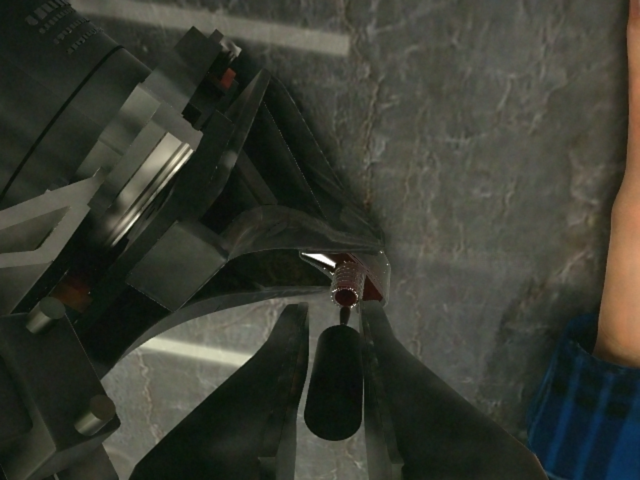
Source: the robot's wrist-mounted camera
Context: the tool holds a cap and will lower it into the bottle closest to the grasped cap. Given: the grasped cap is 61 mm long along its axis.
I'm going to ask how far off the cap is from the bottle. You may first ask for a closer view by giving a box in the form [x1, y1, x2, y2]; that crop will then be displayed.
[300, 260, 410, 370]
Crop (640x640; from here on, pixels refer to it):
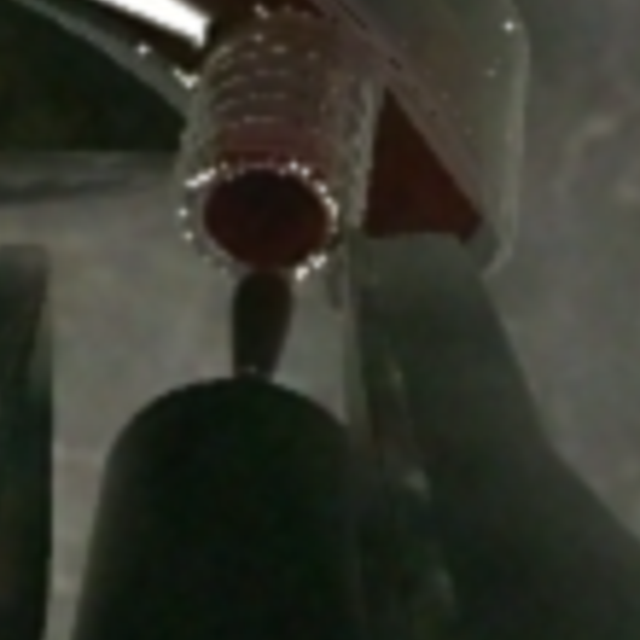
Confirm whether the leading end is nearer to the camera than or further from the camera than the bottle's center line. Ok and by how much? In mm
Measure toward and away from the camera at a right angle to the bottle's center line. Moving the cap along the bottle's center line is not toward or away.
4.6 mm further
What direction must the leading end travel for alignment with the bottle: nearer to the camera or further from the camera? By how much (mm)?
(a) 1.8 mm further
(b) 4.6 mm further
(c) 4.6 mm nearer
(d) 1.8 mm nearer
c
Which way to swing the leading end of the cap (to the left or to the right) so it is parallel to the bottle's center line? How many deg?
0°
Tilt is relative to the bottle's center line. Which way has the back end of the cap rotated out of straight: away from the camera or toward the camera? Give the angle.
Toward the camera, 10°
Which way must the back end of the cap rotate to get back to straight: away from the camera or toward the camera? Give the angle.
Away from the camera, 10°
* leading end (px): (265, 290)
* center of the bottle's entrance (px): (264, 219)
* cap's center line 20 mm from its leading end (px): (246, 454)
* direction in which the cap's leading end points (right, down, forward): [0.09, -0.34, 0.94]
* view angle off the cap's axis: 27°
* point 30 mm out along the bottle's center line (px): (220, 549)
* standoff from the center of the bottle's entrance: 1.0 mm
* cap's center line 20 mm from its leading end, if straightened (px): (237, 505)
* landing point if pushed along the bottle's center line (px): (266, 280)
